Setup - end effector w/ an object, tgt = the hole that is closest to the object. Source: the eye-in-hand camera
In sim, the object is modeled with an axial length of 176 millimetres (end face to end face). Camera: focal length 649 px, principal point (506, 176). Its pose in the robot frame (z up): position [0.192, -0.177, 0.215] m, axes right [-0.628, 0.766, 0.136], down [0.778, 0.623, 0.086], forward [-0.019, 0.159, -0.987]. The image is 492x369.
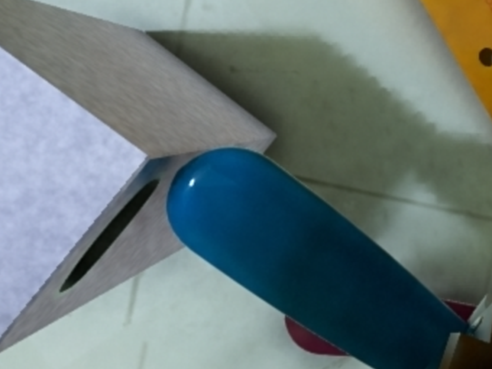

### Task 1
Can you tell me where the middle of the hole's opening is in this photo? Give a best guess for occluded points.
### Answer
(110, 235)
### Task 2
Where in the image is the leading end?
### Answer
(180, 169)
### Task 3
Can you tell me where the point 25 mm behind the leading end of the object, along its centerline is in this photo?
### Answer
(290, 250)
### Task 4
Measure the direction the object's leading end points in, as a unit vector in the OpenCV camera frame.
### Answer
[-0.76, -0.63, -0.18]
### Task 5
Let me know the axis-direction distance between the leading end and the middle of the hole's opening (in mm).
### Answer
2.6
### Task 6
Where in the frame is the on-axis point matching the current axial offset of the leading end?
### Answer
(121, 243)
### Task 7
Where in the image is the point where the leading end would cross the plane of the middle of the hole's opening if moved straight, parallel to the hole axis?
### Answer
(169, 161)
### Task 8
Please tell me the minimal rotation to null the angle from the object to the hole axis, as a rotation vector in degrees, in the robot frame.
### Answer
[1, 0, 0]
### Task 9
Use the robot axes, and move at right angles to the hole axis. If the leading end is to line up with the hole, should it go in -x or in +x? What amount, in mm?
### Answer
17.9 mm +x
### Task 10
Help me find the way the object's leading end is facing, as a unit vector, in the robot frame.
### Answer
[-0.01, -1.00, 0.02]
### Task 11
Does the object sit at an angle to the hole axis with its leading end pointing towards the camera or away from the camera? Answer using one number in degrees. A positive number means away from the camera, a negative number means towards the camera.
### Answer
-1
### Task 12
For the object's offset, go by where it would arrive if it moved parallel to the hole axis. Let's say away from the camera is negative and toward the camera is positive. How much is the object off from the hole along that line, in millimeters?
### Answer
+6.5 mm
